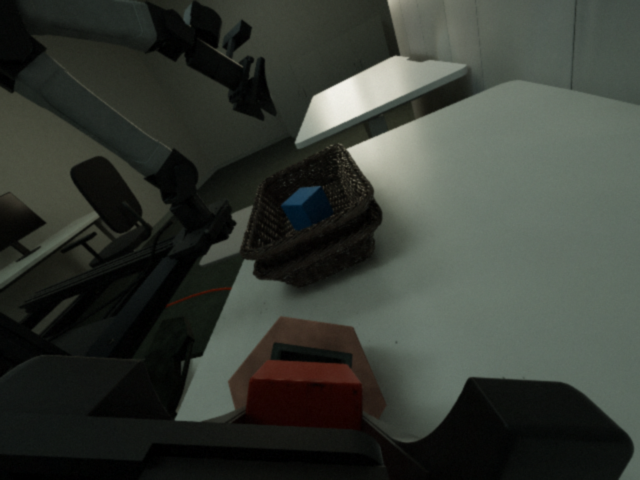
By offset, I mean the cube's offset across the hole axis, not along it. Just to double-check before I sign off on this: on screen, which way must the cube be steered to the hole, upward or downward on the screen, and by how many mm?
Upward, 2.3 mm

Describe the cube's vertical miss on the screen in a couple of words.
Too far down

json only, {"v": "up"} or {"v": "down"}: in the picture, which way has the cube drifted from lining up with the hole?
{"v": "down"}

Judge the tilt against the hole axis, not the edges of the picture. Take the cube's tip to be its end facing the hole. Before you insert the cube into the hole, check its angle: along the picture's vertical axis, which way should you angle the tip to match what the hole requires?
Down

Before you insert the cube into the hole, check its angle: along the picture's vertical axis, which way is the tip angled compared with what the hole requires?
Up

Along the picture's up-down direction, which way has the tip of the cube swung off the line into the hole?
Upward

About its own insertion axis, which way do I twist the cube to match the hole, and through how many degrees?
Clockwise, through 5 degrees.

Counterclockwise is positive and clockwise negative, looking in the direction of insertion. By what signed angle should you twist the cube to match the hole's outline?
-5°

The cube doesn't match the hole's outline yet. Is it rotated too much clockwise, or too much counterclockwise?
It's rotated too much counterclockwise.
